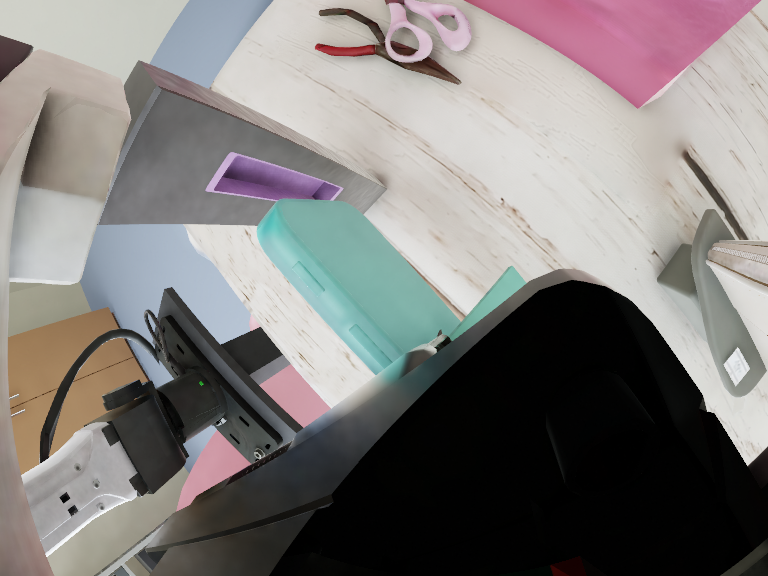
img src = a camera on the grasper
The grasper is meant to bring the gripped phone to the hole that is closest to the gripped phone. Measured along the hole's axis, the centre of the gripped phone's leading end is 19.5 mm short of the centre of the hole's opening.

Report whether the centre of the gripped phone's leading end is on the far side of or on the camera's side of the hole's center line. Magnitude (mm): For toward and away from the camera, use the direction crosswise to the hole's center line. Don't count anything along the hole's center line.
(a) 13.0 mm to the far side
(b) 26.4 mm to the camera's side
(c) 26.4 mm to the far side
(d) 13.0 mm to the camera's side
d
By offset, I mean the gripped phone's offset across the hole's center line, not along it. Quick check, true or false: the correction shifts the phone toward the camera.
False
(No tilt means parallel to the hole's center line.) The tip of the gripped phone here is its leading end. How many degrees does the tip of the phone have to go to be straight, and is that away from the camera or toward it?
7°, away from the camera
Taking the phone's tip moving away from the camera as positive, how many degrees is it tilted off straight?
-7°
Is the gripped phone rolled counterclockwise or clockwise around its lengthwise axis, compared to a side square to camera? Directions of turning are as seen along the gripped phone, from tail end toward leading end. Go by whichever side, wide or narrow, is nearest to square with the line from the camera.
Counterclockwise
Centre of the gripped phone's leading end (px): (310, 208)
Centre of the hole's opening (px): (290, 187)
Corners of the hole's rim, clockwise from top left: (237, 154), (341, 187), (323, 208), (212, 190)
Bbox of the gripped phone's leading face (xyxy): [253, 196, 346, 222]
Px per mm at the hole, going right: 2.4
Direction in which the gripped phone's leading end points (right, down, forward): [-0.68, -0.74, -0.03]
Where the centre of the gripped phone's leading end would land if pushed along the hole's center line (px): (280, 175)
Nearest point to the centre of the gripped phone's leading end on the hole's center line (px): (319, 218)
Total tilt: 7 degrees
